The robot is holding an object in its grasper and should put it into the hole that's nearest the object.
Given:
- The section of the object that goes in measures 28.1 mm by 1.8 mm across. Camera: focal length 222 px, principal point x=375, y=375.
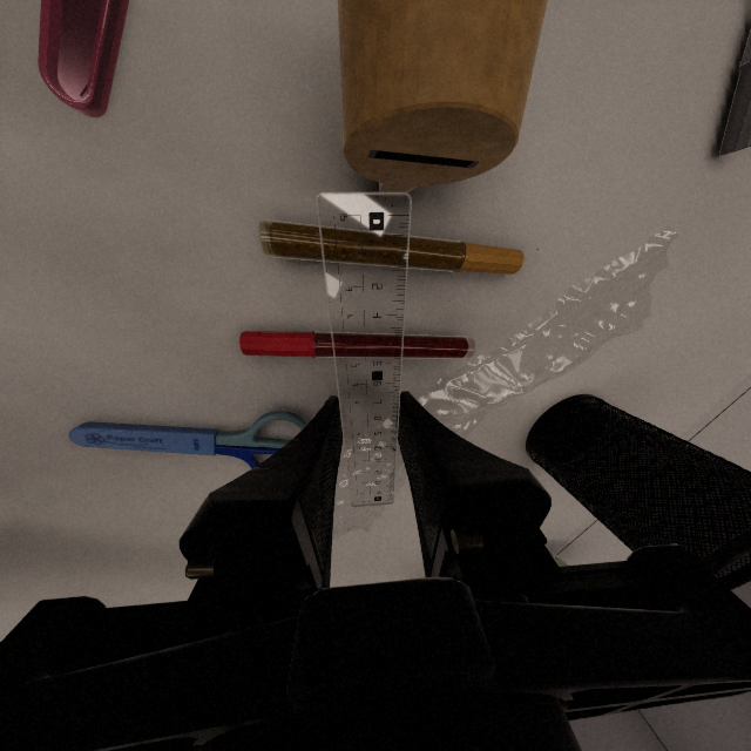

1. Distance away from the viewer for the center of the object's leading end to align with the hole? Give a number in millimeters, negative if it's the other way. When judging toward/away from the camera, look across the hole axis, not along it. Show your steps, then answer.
Leading end at x=364, y=192, hole at x=424, y=159
Gap along the axis ≈ 10.7 mm
Pushed straight in, it lands at x=363, y=142
Its miss has a component of 18.3 px toward the viewer
Scale that way ≈ 1.66 px/mm
Offset = 18.3 / 1.66 = 11.0 mm
Answer: 11.0
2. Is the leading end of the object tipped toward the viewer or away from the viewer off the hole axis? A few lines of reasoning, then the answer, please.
If it were straight, the object would be seen about 76° from end-on
It's seen about 81° from end-on
Its back end leans 81 - 76 = 5° away from the viewer, so its leading end points toward the viewer
Answer: toward
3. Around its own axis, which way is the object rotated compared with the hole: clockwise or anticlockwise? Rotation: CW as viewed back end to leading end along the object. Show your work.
Across its leading end, its midline runs from x=316, y=192 to x=410, y=192
Matched to the hole, that would run from x=315, y=190 to x=409, y=193
So it's rolled about 7° anticlockwise
Answer: anticlockwise
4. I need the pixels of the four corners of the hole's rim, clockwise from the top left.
x=377, y=150, x=474, y=161, x=466, y=167, x=374, y=157
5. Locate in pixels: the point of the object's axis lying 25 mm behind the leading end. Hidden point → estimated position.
x=366, y=284
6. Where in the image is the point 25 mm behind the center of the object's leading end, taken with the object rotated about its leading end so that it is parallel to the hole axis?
x=365, y=285
